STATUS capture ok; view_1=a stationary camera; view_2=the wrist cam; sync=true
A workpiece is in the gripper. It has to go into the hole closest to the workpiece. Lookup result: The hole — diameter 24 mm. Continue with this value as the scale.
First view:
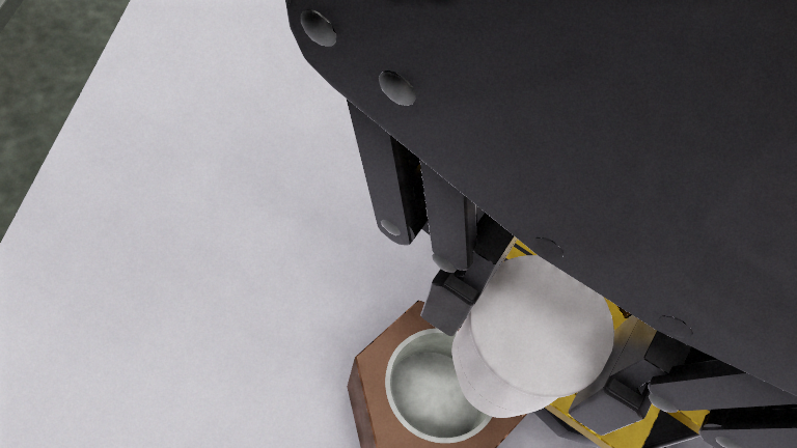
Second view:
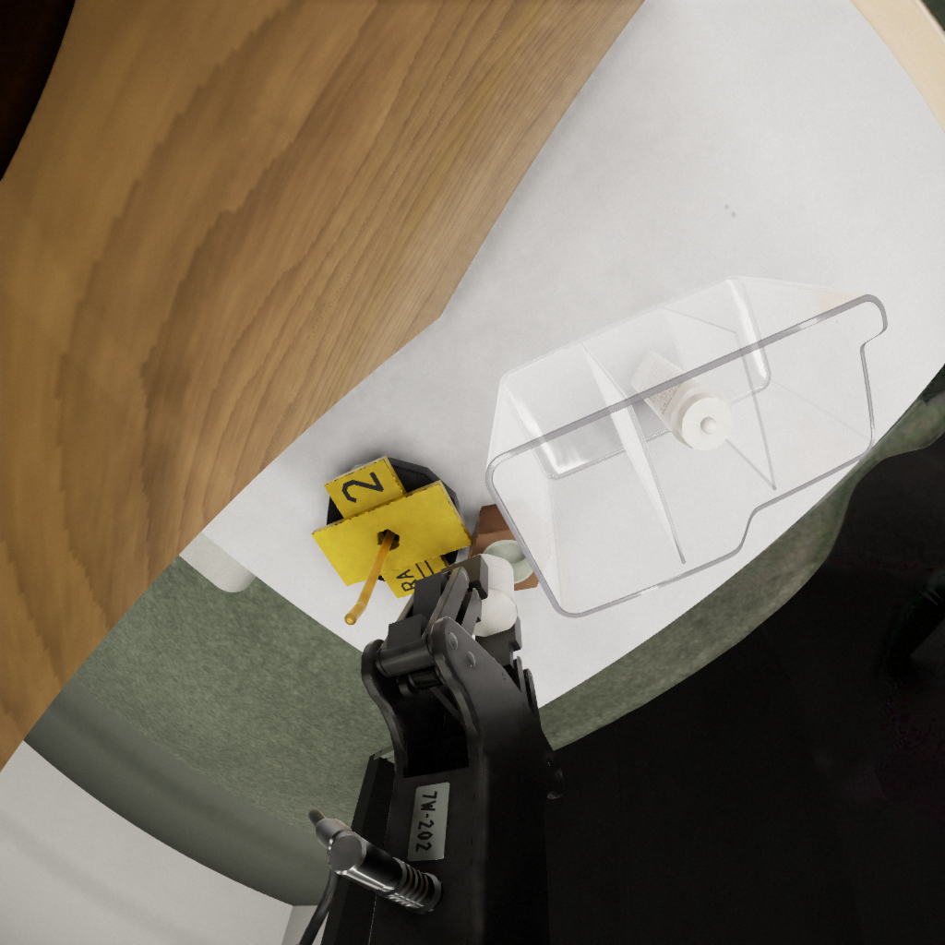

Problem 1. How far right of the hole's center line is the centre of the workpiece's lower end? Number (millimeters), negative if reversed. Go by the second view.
-9
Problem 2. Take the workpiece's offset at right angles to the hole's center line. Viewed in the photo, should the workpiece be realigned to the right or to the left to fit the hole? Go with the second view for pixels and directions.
Right
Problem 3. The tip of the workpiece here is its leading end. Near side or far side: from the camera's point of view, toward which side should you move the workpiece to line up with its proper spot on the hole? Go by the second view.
Far side
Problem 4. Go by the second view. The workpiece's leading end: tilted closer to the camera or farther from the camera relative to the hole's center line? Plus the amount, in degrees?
0 deg
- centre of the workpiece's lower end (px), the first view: (506, 362)
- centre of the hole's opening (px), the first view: (442, 383)
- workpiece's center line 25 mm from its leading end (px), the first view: (541, 323)
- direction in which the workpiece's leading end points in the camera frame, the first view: [-0.11, 0.45, 0.89]
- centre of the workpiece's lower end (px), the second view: (487, 574)
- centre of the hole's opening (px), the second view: (508, 562)
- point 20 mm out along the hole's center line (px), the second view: (507, 589)
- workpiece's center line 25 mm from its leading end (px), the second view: (485, 612)
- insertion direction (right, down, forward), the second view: [0.08, -0.42, 0.90]
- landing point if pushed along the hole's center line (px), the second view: (489, 553)
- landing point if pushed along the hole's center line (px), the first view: (486, 382)
